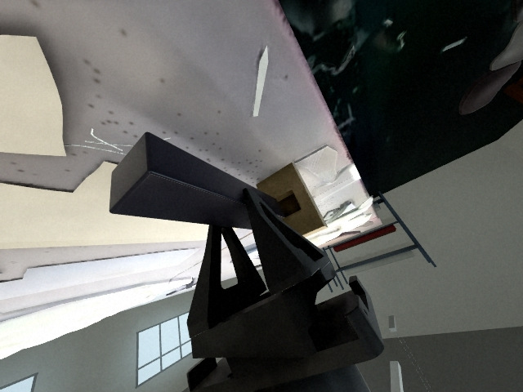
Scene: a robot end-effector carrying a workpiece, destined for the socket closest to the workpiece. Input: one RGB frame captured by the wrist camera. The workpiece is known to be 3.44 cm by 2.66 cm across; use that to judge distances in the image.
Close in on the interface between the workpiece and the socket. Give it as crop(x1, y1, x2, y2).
crop(140, 110, 330, 300)
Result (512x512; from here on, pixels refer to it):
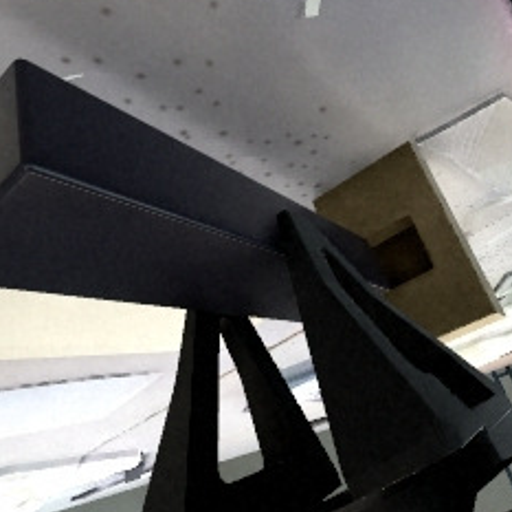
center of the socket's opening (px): (387, 258)
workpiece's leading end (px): (348, 282)
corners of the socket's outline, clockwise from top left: (345, 249), (409, 213), (435, 267), (365, 302)
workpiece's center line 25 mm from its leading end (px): (320, 273)
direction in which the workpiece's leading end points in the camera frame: [0.50, 0.24, 0.83]
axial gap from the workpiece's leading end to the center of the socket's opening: 6.2 mm
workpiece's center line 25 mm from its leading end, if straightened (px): (320, 273)
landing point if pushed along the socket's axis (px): (354, 284)
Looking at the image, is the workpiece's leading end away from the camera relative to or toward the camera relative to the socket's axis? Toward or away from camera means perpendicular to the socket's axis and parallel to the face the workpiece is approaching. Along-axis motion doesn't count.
away
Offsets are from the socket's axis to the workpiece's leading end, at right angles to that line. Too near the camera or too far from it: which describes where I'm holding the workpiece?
Too far from it.
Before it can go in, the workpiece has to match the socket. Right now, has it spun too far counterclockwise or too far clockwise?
counterclockwise
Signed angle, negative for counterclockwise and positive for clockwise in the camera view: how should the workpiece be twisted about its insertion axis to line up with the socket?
4°
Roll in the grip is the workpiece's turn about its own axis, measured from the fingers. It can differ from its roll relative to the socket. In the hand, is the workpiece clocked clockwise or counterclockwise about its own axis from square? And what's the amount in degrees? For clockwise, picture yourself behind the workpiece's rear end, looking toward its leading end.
clockwise, 2°
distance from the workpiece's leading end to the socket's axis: 19.7 mm
